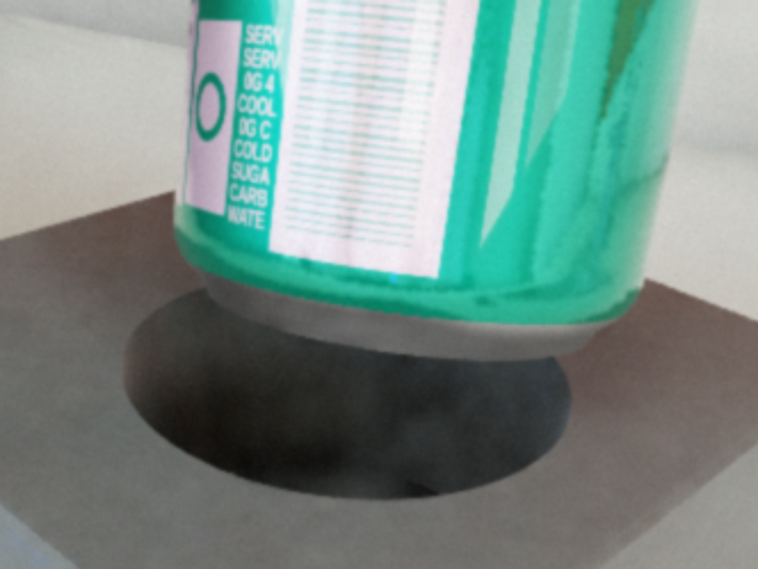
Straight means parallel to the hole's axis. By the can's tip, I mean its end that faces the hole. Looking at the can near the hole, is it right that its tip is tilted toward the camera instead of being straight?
Yes
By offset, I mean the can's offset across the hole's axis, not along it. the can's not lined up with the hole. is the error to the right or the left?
to the right
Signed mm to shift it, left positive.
5.5 mm
